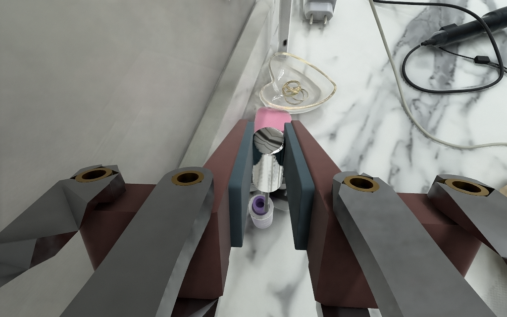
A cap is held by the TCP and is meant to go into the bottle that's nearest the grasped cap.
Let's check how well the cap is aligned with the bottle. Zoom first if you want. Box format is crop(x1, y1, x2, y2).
crop(220, 150, 320, 250)
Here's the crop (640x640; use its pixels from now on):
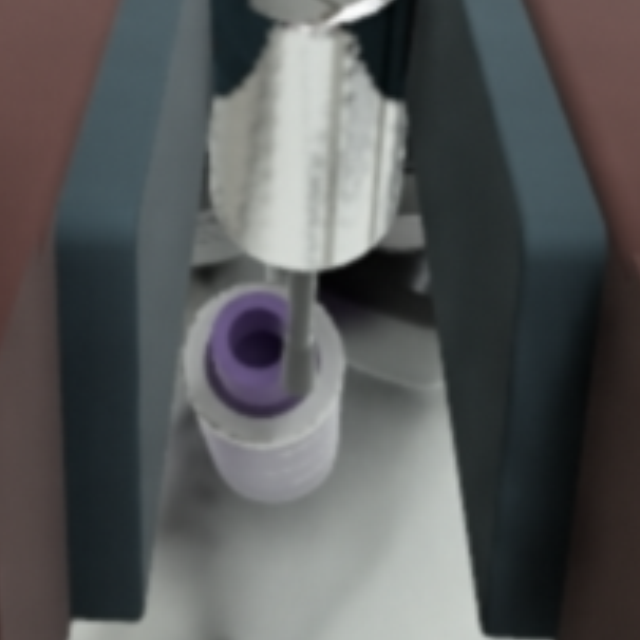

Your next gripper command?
Tilt the cap's rear end 7.8° down in the image, pivoting on its lower end. Move the cap 0.005 m left and 0.005 m up in the image. Then guide it straight in.

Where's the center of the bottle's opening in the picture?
(258, 338)

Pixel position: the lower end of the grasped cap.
(298, 380)

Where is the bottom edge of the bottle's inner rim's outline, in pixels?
(258, 369)

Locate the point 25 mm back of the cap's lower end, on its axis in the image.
(301, 291)

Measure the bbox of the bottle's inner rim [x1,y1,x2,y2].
[227, 307, 289, 369]

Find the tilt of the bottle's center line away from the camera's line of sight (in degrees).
14.1

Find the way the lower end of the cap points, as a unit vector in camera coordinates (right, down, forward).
[0.04, 0.54, 0.84]

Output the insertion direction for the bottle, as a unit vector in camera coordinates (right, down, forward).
[0.06, 0.42, 0.91]

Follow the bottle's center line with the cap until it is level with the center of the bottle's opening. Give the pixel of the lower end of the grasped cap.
(298, 384)

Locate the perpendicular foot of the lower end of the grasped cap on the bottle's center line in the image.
(257, 334)
